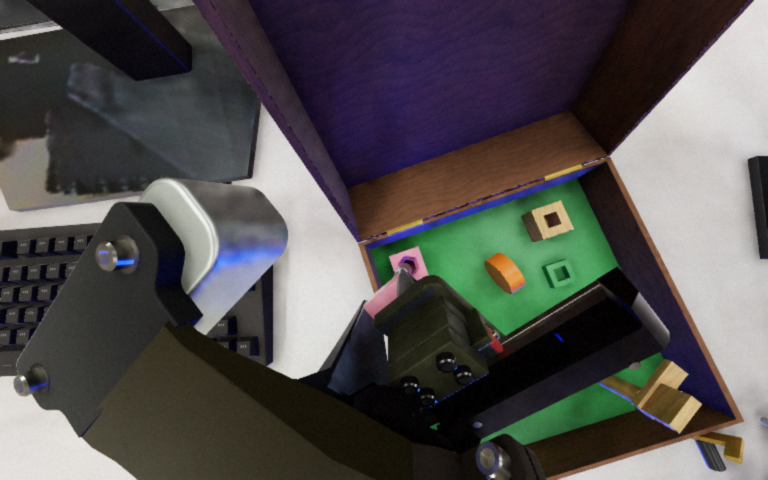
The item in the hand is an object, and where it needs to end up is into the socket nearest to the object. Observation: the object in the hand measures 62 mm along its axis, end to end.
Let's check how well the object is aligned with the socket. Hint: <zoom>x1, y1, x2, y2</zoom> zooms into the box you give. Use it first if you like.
<zoom>350, 220, 450, 320</zoom>
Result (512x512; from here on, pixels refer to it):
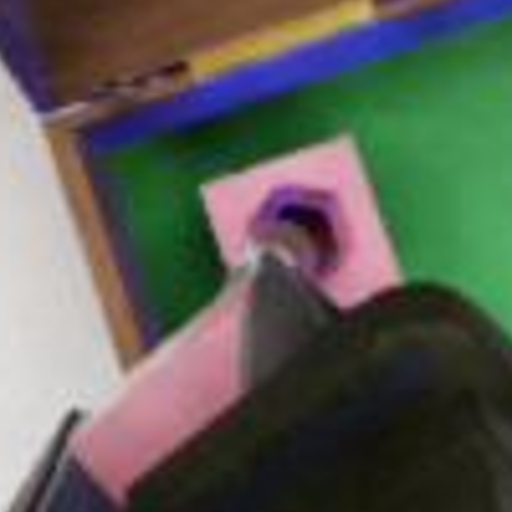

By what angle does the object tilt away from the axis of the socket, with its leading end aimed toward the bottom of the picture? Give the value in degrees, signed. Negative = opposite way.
-18.8

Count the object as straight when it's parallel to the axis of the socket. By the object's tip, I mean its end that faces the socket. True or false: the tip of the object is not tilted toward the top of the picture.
False

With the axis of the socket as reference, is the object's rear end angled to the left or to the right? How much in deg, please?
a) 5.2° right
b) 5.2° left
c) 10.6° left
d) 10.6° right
c

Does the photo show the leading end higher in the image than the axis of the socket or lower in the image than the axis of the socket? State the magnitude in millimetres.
2.8 mm lower

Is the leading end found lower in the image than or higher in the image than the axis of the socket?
Lower
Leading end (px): (280, 253)
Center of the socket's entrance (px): (300, 236)
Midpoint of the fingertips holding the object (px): (200, 358)
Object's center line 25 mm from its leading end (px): (248, 306)
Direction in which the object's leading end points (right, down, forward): [0.26, -0.20, 0.95]
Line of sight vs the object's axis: 20.5°
